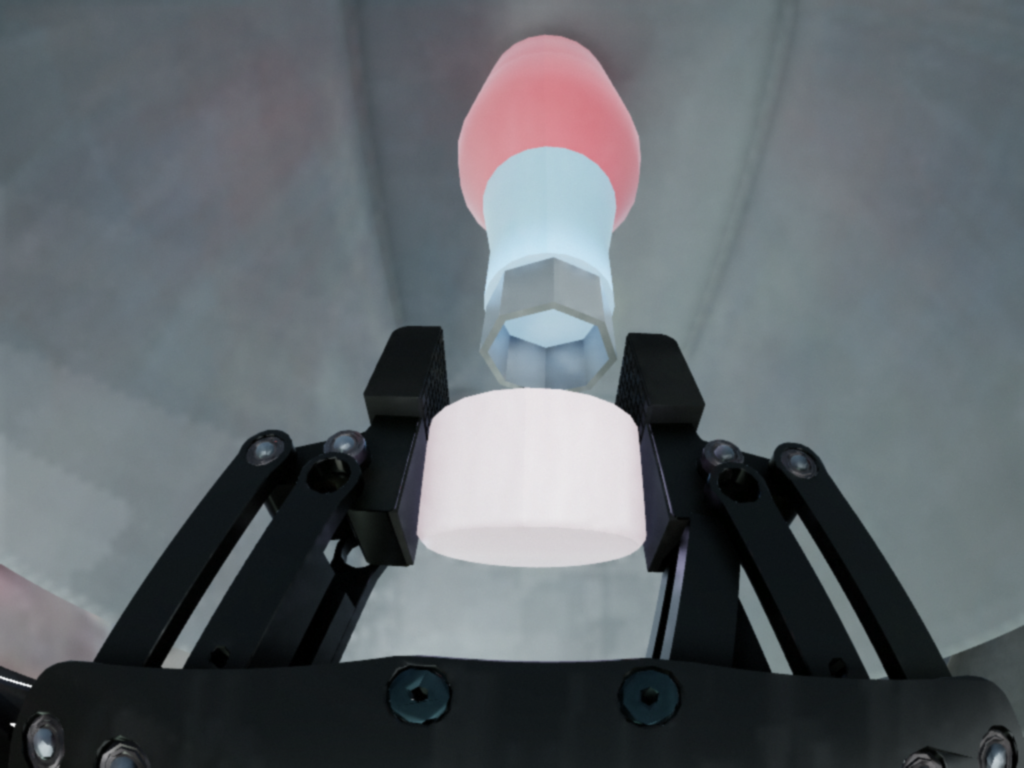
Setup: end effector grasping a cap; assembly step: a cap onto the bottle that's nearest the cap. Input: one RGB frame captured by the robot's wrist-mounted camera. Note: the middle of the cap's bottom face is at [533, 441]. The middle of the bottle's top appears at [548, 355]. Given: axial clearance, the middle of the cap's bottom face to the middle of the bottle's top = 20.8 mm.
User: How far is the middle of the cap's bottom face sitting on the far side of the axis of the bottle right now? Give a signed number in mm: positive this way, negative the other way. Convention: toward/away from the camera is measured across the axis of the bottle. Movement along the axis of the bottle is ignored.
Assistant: -3.9

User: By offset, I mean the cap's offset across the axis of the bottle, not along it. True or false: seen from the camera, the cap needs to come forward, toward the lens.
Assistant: False

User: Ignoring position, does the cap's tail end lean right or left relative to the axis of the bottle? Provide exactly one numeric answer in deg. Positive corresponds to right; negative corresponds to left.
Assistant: +1.3

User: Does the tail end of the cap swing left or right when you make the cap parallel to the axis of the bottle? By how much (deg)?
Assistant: 1.3° left

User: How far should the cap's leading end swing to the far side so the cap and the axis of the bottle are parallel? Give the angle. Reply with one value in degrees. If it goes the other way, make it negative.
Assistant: +9.0

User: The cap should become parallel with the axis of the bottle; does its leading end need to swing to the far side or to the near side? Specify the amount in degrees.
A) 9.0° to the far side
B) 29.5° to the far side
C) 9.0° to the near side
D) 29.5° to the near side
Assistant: A
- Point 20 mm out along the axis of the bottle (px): [547, 451]
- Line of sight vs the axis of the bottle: 46.2°
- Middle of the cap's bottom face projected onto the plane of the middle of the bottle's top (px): [537, 339]
